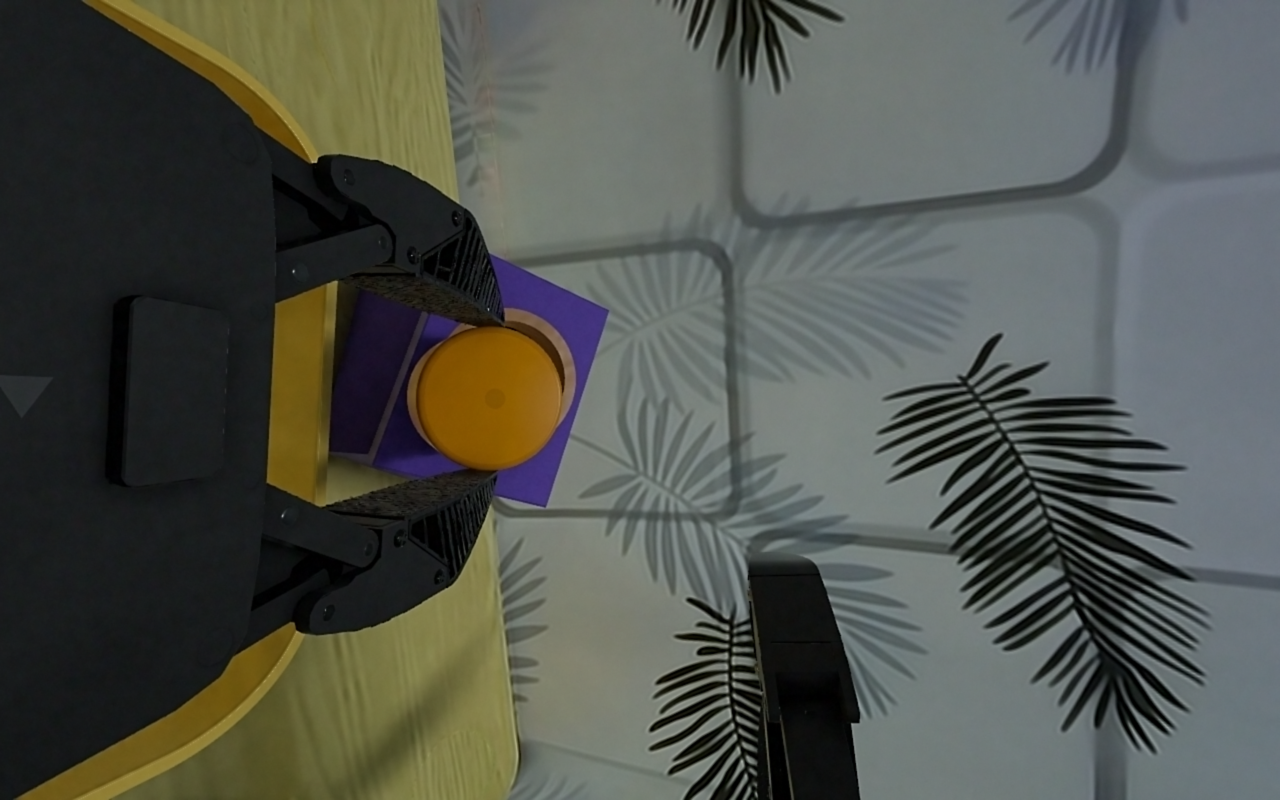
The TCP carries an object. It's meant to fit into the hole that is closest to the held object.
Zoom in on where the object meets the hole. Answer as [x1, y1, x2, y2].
[310, 230, 740, 660]
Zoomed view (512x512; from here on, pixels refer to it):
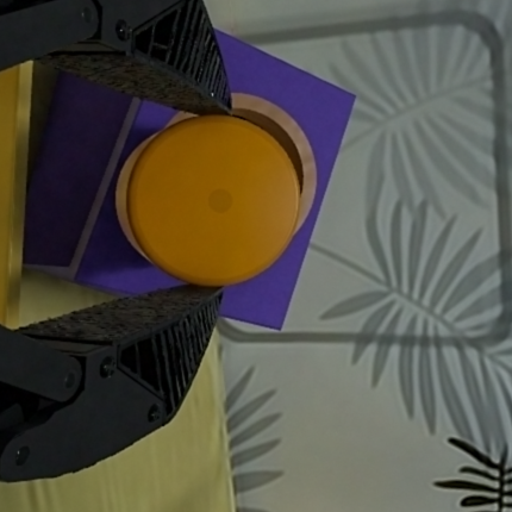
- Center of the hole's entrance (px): (238, 176)
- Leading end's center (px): (195, 198)
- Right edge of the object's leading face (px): (267, 198)
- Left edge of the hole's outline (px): (166, 176)
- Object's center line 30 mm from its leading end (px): (215, 200)
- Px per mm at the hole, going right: 2.4
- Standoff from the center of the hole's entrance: 19.5 mm
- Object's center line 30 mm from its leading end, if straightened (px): (215, 200)
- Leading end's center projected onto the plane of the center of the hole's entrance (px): (185, 197)
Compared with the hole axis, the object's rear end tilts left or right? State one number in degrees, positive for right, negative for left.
0
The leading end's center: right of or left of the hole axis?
Left
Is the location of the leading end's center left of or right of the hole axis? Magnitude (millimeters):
Left, 21.4 mm
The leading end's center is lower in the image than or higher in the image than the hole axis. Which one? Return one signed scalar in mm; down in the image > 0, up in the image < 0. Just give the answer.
8.5
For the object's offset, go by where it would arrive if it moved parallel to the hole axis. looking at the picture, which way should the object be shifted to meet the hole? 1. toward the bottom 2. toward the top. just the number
2
